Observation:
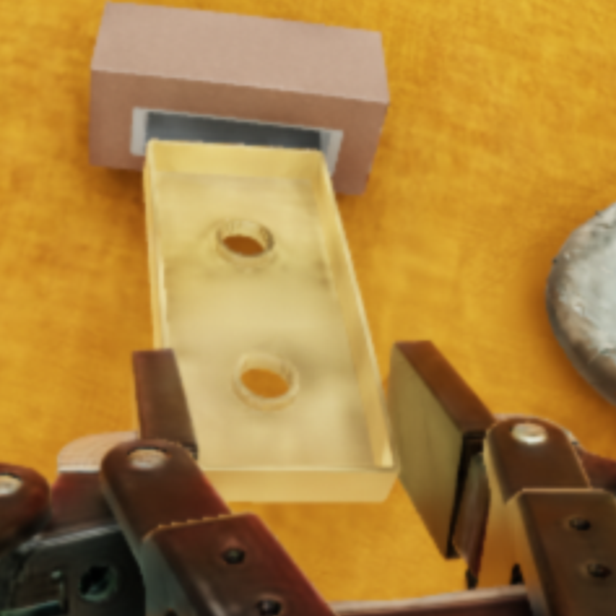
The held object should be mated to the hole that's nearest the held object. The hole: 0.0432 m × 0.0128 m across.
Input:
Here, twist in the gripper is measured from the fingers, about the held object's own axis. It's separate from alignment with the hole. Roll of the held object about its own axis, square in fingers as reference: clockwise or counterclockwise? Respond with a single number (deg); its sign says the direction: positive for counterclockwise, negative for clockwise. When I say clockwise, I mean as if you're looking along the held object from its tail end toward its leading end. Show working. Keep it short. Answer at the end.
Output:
Across its leading end, its midline runs from (145, 155) to (318, 166)
Square in the fingers, that would run from (144, 160) to (319, 160)
So it's rolled about 4° clockwise
Answer: -4

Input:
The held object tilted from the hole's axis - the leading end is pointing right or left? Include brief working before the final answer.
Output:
Leading end at (233, 160)
50 mm back along its center line: (259, 323)
If it were straight, that would be at (222, 334)
The difference has a component of 35.9 px right
At about 5.25 px/mm, that's 35.9 / 5.25 = 6.8 mm
Its tail end leans asin(6.8 / 50) = 8° that way, so its leading end points left
Answer: left

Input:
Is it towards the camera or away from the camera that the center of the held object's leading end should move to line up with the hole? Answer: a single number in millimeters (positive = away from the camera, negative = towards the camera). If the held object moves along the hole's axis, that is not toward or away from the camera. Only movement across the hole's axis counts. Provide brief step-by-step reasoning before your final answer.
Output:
Leading end at (233, 160), hole at (235, 142)
Gap along the axis ≈ 8.3 mm
Pushed straight in, it lands at (234, 136)
Its miss has a component of 5.6 px towards the camera
Scale that way ≈ 3.28 px/mm
Offset = 5.6 / 3.28 = 1.7 mm
Answer: 1.7

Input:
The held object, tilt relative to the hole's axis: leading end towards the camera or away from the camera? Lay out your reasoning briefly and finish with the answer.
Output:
If it were straight, the held object would be seen about 42° from end-on
It's seen about 38° from end-on
Its tail end leans 42 - 38 = 4° towards the camera, so its leading end points away from the camera
Answer: away

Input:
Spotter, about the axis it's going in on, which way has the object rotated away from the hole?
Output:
Clockwise

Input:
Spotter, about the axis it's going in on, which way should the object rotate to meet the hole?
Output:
Counterclockwise
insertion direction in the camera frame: [0.12, -0.74, 0.66]
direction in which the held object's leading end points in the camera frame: [-0.02, -0.70, 0.71]
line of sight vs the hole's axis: 41°
